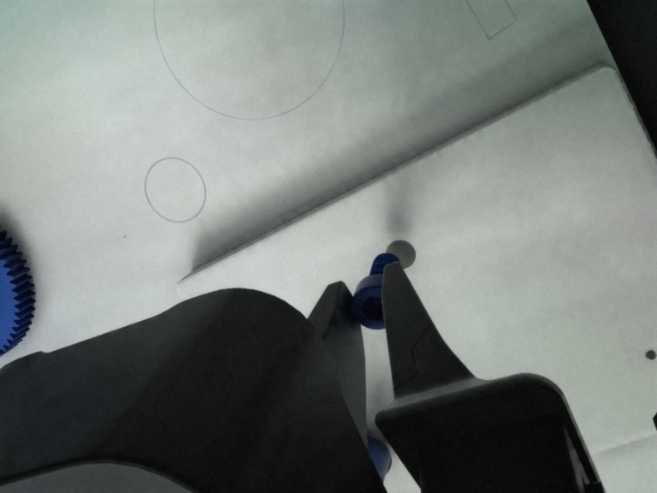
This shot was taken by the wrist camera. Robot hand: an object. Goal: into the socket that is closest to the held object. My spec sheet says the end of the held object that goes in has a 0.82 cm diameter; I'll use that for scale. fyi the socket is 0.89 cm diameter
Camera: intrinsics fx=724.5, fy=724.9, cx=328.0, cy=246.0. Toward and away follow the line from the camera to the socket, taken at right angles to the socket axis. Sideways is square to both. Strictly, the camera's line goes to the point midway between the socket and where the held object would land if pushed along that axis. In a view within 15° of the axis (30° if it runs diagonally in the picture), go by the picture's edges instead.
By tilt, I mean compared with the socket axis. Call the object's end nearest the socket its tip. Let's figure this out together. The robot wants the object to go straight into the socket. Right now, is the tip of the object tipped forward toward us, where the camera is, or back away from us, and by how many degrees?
Forward toward us, 2.5 degrees.
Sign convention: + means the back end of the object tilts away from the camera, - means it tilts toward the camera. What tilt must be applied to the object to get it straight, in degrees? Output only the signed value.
-2.5
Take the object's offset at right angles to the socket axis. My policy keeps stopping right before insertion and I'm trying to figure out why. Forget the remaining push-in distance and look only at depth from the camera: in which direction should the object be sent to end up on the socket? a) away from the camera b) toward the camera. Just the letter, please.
b
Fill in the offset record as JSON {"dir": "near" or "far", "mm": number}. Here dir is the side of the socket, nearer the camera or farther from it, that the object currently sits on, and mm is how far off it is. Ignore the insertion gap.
{"dir": "far", "mm": 1.9}
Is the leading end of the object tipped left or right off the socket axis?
left
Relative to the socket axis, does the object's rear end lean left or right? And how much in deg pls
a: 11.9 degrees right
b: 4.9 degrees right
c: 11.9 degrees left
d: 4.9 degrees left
b
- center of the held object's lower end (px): (386, 265)
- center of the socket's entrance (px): (400, 254)
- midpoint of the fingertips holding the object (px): (368, 287)
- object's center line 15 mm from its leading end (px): (380, 286)
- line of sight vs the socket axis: 19.6 degrees
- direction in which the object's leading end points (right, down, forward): [0.18, -0.36, 0.91]
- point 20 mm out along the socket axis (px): (389, 276)
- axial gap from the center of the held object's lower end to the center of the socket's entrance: 8.3 mm
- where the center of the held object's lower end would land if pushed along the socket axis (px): (391, 256)
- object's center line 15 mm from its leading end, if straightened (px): (377, 282)
